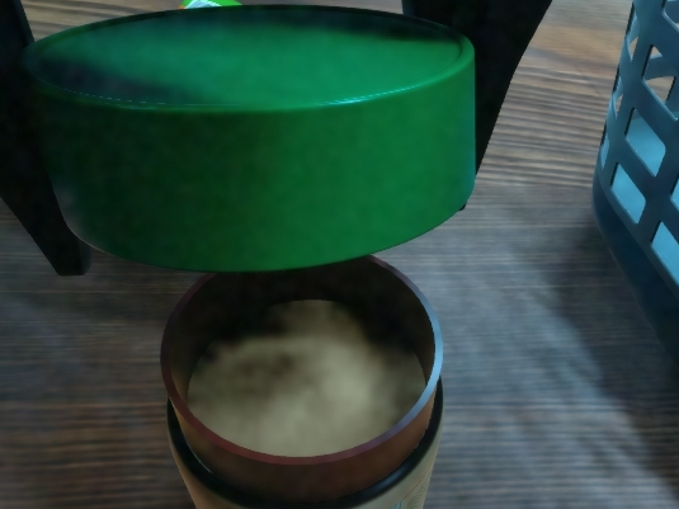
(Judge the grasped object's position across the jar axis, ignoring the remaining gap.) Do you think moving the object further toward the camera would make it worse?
No

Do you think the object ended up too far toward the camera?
No

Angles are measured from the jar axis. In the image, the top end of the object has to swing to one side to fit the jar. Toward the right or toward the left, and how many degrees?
Toward the right, 3.8°

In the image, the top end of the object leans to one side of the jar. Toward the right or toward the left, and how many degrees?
Toward the left, 3.8°

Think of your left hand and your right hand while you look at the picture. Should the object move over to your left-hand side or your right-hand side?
It should move over to the right-hand side.

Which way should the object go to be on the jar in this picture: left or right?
right

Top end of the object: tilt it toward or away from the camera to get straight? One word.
toward
